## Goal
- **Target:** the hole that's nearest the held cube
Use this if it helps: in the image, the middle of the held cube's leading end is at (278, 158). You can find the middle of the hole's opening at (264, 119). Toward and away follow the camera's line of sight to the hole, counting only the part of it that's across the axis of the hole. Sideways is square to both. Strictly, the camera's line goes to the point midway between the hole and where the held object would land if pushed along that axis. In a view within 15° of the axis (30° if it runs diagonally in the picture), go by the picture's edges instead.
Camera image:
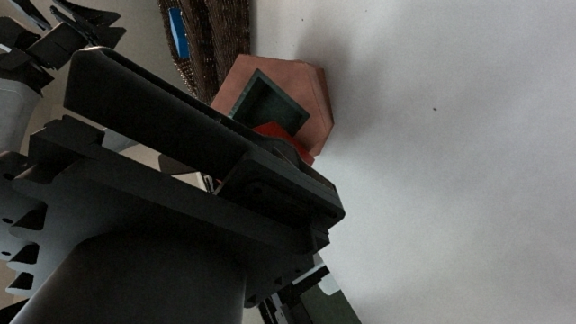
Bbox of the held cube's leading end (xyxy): [244, 120, 316, 192]
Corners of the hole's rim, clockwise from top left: (258, 76), (303, 116), (269, 157), (229, 121)
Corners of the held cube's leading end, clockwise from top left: (274, 120), (316, 159), (281, 192), (244, 158)
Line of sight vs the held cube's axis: 26.7°
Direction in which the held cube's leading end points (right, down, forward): [0.30, -0.31, 0.90]
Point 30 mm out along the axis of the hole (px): (248, 123)
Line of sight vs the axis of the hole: 24.3°
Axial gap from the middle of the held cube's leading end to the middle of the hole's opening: 1.3 mm
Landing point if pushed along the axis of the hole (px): (278, 158)
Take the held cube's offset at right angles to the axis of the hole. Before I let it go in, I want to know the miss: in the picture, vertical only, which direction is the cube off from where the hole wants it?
Down
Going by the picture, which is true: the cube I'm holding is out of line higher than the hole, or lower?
lower
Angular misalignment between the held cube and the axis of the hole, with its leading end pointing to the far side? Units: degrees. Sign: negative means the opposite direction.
-0.4
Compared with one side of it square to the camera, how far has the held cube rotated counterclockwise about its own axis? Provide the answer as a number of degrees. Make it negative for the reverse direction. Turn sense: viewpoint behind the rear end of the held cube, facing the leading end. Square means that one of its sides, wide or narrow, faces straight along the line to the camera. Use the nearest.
6.2
